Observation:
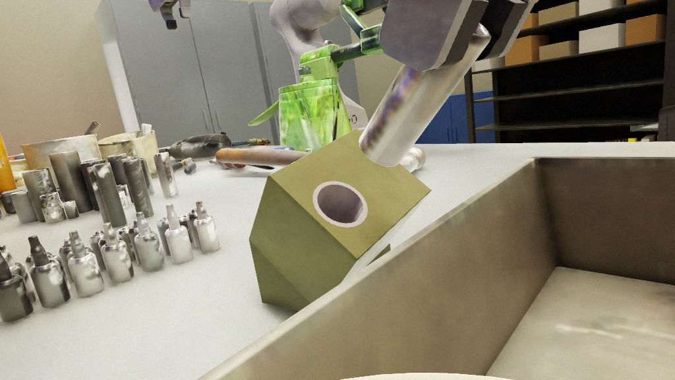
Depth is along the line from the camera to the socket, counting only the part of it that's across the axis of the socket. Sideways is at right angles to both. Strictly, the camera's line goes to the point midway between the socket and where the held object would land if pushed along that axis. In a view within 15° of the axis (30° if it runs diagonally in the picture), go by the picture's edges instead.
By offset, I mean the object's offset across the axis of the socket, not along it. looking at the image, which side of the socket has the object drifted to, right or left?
right

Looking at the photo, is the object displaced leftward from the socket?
No

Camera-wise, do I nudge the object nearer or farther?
nearer

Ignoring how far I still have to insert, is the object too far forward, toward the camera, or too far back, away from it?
It's too far back.

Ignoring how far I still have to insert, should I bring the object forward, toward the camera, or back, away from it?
I should bring it forward.

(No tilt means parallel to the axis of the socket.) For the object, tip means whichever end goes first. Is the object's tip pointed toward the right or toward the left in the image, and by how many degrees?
Toward the left, 3°

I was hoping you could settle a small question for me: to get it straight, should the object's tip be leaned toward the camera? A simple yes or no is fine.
No

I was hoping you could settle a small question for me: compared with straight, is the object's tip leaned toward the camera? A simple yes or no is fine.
Yes
